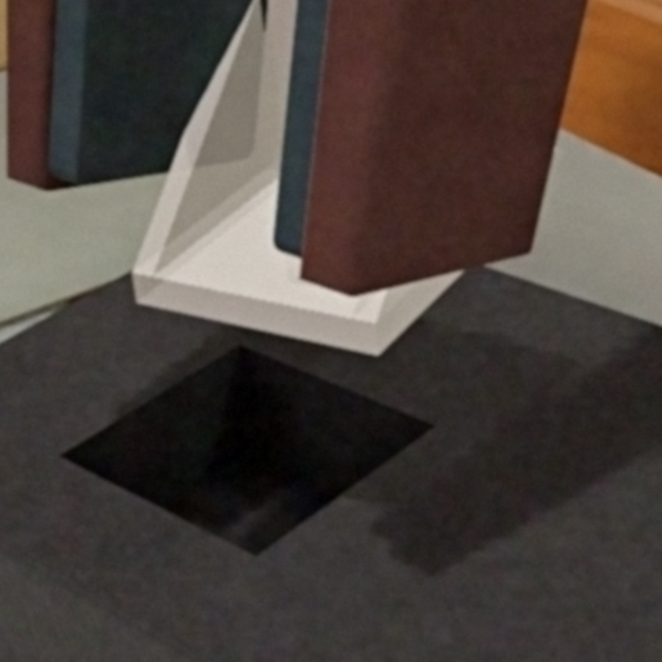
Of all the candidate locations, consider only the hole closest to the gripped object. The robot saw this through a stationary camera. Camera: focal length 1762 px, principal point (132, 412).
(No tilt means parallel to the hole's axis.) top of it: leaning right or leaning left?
left
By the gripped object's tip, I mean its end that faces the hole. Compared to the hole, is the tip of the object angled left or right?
Right.
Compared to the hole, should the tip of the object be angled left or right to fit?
Left.
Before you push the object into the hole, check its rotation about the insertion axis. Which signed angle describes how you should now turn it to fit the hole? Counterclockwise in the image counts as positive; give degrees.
-9°
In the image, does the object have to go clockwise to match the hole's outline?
Yes.
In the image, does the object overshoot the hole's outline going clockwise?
No.
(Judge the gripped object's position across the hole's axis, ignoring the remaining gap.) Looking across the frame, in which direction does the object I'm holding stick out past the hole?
To the right.
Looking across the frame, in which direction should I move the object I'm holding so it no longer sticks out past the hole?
To the left.
